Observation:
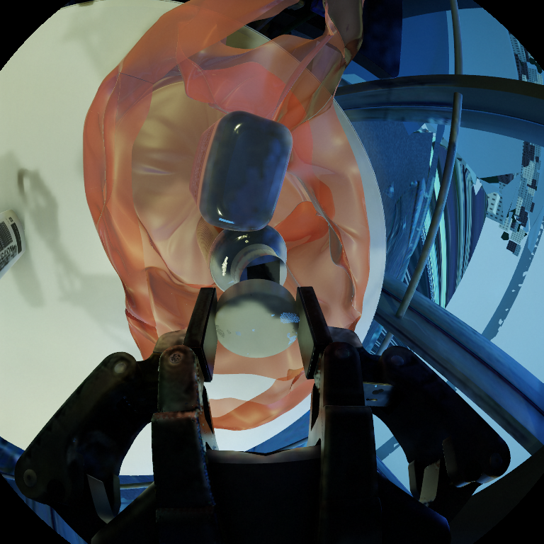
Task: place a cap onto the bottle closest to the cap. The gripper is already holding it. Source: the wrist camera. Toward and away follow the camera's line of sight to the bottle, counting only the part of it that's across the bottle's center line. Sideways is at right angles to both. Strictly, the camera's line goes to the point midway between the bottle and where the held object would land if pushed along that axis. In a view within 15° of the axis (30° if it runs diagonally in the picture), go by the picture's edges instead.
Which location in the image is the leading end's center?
(256, 314)
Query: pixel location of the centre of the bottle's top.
(264, 278)
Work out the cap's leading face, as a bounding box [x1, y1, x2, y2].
[216, 278, 296, 342]
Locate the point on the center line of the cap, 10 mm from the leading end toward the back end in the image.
(257, 327)
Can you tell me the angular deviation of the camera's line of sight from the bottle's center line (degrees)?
39.0 degrees
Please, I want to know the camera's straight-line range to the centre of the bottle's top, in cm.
14.0 cm
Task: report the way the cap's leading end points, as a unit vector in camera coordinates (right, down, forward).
[-0.08, -0.47, 0.88]
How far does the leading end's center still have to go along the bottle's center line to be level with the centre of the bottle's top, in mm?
28.5 mm
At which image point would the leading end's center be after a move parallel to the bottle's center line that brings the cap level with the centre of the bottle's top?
(238, 284)
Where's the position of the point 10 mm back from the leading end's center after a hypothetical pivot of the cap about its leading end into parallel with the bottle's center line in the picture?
(265, 327)
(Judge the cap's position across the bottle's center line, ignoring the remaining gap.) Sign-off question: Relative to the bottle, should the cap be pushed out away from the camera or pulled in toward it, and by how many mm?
Out away from the camera, 7.9 mm
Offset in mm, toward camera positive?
7.9 mm
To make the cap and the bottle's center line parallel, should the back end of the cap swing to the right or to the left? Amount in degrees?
Right, 17.3 degrees
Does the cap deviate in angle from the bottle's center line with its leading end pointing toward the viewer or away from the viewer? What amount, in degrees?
Away, 12.3 degrees
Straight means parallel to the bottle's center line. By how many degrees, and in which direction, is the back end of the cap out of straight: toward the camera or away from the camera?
12.3°, toward the camera
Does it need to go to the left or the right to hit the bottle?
right
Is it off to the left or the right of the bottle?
left
